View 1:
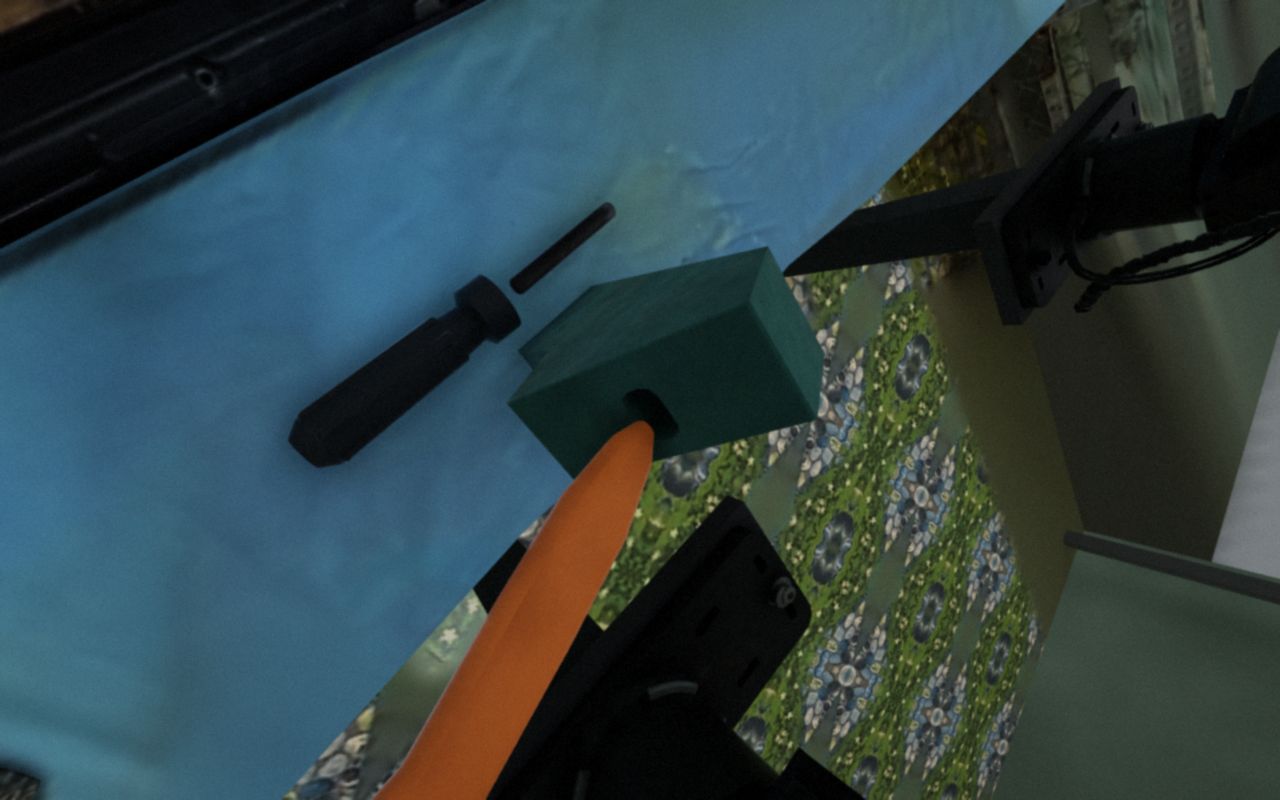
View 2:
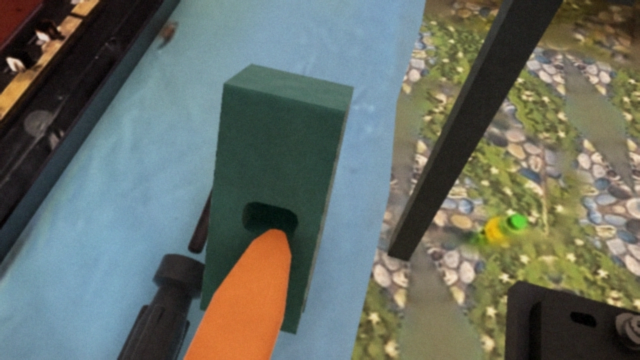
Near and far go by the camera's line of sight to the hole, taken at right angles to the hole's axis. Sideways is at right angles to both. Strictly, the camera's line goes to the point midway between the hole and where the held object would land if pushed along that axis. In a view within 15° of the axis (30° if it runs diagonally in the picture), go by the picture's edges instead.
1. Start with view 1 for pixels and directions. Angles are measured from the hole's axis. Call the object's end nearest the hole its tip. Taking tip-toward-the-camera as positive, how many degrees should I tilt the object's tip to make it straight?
-5 degrees

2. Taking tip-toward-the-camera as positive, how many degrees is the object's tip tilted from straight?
5 degrees

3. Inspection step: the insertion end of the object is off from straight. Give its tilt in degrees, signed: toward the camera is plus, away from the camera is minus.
5°

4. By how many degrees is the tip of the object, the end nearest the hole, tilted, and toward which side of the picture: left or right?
3° to the right

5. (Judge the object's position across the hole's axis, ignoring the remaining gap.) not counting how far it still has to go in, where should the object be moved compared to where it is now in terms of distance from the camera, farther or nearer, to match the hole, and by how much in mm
nearer, 4.9 mm

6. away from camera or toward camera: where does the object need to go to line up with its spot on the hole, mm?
toward camera, 4.9 mm
